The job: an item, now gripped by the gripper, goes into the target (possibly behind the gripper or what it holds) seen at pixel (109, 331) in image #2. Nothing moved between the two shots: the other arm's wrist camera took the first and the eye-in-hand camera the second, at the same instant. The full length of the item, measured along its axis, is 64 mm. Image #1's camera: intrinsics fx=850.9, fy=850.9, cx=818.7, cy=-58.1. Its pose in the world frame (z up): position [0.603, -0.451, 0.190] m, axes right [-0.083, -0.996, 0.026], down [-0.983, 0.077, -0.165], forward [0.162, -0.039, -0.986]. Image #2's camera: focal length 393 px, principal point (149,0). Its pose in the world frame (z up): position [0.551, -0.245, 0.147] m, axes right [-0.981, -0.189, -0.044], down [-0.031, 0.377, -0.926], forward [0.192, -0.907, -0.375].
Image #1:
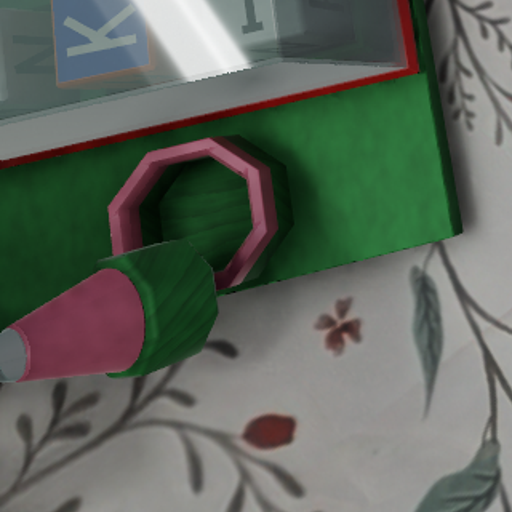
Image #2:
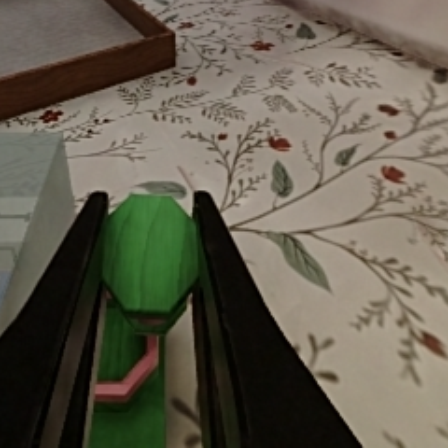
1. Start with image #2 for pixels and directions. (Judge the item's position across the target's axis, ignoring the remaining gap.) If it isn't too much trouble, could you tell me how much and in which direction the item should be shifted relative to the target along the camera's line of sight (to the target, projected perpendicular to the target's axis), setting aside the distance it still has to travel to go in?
2.6 mm toward the camera

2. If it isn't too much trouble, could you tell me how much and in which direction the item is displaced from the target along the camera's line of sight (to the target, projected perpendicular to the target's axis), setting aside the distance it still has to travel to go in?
2.6 mm away from the camera

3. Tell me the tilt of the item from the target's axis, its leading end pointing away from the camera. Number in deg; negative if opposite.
24.5

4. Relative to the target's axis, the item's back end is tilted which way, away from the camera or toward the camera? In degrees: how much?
24.5° toward
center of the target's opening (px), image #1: (187,219)
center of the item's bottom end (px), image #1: (183,295)
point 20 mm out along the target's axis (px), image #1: (112,235)
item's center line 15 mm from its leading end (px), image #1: (95,325)
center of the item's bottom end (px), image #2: (152,291)
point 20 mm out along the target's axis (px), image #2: (103,292)
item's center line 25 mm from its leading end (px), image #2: (151,279)
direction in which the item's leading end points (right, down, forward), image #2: [0.02, 0.69, 0.73]
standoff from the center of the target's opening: 11.4 mm
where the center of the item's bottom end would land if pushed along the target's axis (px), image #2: (153,313)
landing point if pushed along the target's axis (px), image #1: (221,282)
